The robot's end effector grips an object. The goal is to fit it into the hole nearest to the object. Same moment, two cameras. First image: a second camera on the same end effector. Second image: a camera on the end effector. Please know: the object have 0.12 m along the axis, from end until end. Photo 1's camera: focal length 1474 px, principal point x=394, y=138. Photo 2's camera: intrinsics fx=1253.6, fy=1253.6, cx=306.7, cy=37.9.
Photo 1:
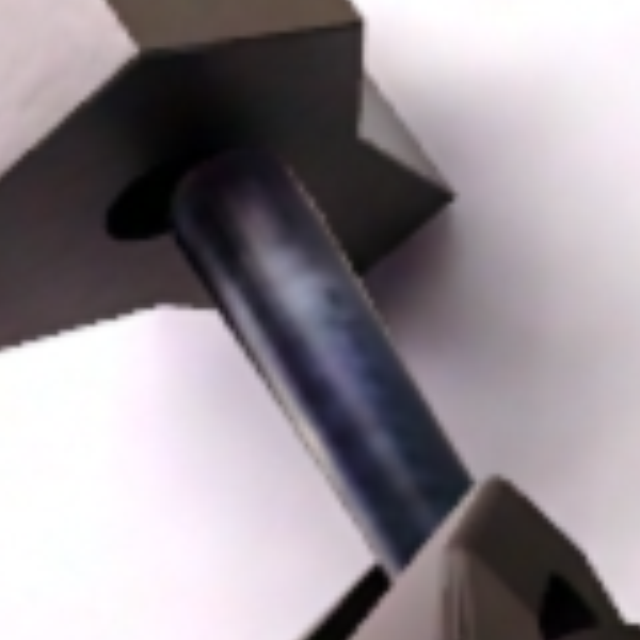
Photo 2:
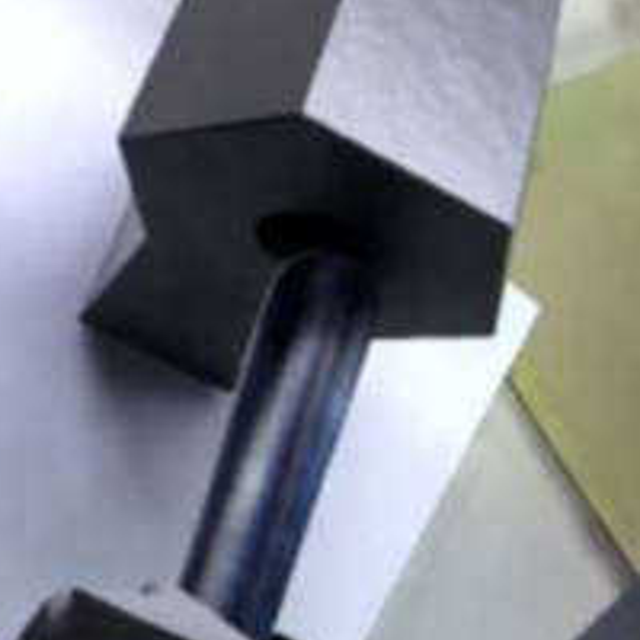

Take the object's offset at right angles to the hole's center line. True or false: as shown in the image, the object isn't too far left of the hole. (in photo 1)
True
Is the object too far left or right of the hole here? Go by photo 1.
right
